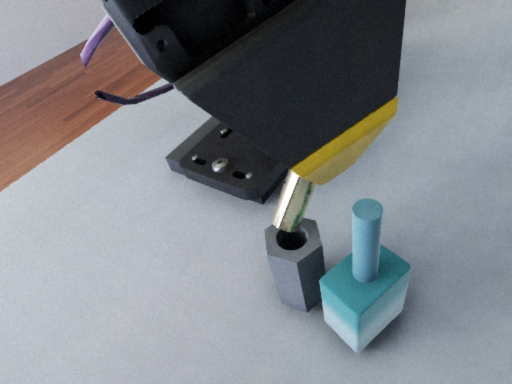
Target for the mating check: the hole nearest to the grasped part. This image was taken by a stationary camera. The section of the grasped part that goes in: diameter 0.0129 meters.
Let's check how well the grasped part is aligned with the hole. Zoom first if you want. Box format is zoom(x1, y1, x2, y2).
zoom(230, 150, 330, 250)
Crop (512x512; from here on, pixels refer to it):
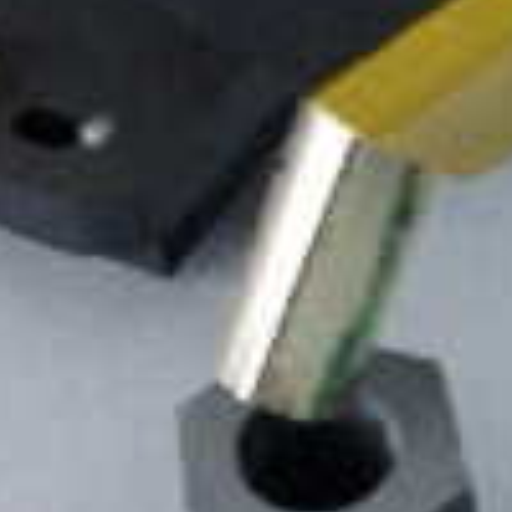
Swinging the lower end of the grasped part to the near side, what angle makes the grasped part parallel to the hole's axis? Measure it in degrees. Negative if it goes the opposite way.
-21
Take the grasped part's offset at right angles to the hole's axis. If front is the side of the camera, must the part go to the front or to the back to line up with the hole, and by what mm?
To the front, 2.8 mm.
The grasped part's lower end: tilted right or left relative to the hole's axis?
left
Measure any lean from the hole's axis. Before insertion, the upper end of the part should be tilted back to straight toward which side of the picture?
Left
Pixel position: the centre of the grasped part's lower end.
(280, 379)
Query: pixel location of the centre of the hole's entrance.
(316, 445)
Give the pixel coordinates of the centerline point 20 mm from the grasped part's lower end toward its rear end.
(364, 165)
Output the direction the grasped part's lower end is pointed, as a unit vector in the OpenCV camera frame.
[-0.30, 0.88, 0.37]
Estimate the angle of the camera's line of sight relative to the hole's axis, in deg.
37°
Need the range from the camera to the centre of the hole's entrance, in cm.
14.8 cm
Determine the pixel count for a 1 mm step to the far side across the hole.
9.5
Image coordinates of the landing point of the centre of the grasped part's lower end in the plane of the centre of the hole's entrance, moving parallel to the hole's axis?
(290, 424)
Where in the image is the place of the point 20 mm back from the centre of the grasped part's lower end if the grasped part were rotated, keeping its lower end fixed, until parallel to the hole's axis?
(243, 212)
